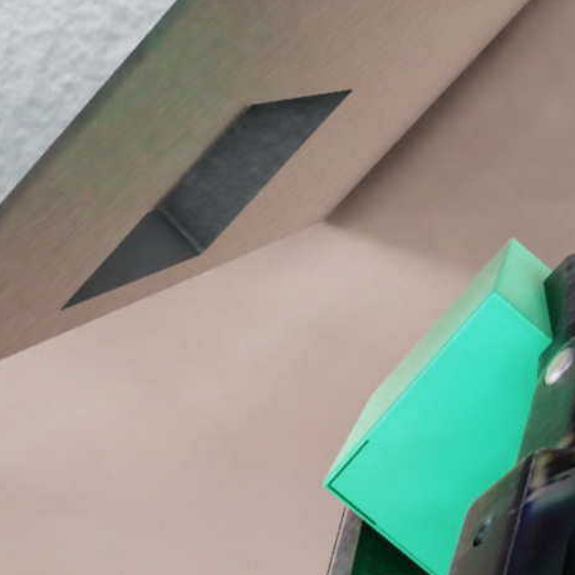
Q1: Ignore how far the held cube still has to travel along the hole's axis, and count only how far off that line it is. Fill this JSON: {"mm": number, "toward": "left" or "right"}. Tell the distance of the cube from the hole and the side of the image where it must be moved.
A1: {"mm": 5.0, "toward": "left"}
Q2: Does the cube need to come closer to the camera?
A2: Yes.
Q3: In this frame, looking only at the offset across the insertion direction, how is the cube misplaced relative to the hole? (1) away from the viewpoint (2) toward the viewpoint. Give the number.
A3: 1
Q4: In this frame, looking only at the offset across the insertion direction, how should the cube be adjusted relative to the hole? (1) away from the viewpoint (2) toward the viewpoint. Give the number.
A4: 2
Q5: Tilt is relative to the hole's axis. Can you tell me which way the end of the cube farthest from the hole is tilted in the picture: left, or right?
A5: Right
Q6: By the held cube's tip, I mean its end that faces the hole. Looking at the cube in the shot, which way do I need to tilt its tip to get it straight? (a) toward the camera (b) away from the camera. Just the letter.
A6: b
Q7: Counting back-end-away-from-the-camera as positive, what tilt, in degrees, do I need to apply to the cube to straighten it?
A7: -6 degrees
